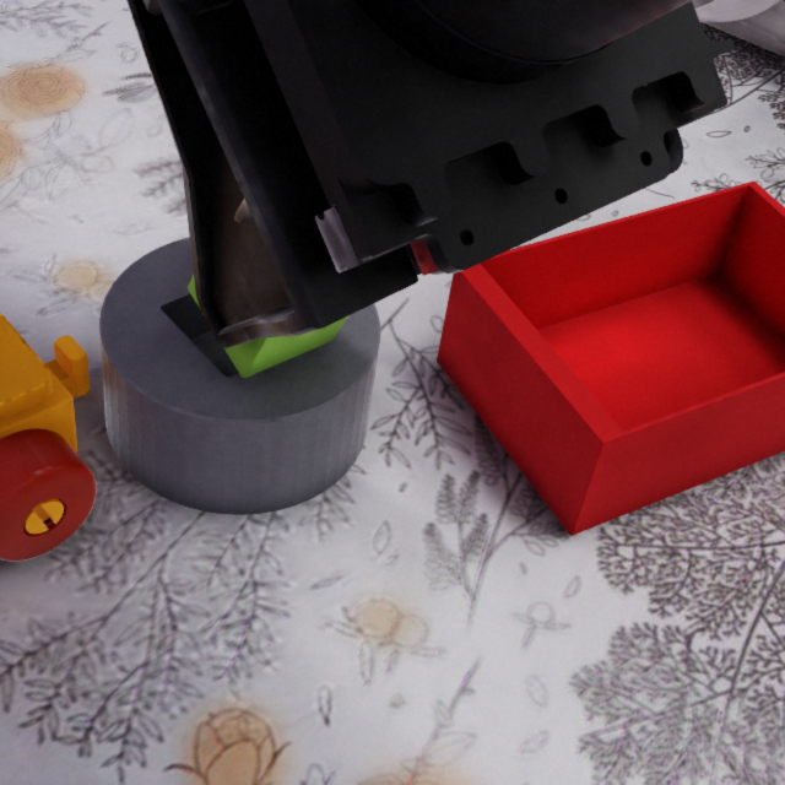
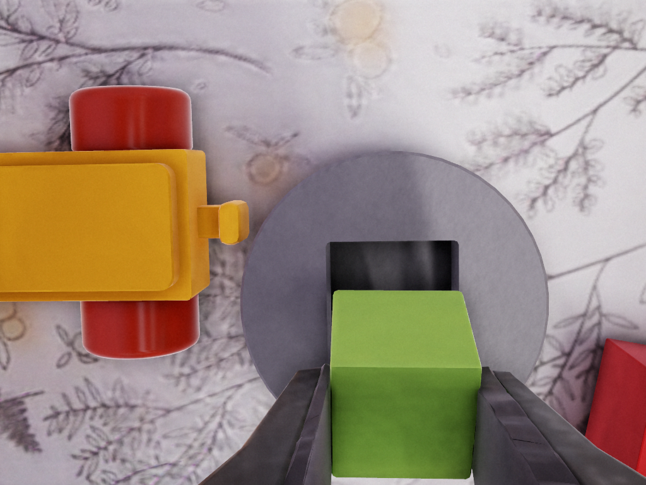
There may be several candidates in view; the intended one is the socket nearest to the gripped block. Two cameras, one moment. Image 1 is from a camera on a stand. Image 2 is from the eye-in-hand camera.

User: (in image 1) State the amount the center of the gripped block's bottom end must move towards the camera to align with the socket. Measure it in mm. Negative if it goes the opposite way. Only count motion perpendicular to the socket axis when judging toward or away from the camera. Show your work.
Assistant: Leading end at (260, 315), socket at (242, 319)
Gap along the axis ≈ 5.8 mm
Pushed straight in, it lands at (259, 334)
Its miss has a component of 13.7 px closer to the camera
Scale that way ≈ 3.0 px/mm
Offset = 13.7 / 3.0 = 4.6 mm
Final answer: -4.6
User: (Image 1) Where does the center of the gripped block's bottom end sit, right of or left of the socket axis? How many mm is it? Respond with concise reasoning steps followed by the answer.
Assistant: Leading end at (260, 315), socket at (242, 319)
Gap along the axis ≈ 5.8 mm
Pushed straight in, it lands at (259, 334)
Its miss has a component of 17.7 px right
Scale that way ≈ 4.39 px/mm
Offset = 17.7 / 4.39 = 4.0 mm
Final answer: right, 4.0 mm
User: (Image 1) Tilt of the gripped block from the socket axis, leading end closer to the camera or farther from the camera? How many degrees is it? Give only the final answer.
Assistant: farther, 16°
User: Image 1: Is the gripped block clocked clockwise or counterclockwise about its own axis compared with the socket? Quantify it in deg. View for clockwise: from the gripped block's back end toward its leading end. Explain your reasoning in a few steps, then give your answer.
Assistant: Across its leading end, its midline runs from (232, 270) to (288, 360)
Matched to the socket, that would run from (231, 271) to (289, 360)
So it's rolled about 1° clockwise
Final answer: clockwise, 1°
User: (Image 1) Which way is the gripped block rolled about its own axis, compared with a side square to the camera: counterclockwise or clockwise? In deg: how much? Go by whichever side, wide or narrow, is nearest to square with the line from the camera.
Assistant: clockwise, 34°
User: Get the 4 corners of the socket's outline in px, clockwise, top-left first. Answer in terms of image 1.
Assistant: (158, 307), (256, 265), (325, 331), (227, 378)
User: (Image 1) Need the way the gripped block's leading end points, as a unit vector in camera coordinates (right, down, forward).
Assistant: [-0.35, 0.43, 0.83]
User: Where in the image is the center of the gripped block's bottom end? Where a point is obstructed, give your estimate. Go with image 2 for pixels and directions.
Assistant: (395, 341)
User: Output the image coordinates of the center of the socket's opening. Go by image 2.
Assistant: (392, 306)
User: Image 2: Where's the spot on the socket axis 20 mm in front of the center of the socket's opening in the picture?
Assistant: (395, 327)
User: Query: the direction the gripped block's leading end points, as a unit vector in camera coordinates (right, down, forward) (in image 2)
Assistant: [0.03, -0.46, 0.89]
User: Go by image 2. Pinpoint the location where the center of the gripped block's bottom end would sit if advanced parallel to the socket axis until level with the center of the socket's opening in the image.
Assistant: (394, 335)
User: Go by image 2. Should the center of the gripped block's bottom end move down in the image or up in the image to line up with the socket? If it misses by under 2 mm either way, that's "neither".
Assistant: up
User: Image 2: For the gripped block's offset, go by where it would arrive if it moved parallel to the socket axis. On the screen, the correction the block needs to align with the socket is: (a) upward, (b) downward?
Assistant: (a) upward
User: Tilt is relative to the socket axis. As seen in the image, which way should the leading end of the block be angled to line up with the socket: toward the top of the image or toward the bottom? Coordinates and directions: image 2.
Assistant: bottom
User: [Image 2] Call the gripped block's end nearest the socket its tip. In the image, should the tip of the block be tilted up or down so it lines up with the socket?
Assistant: down
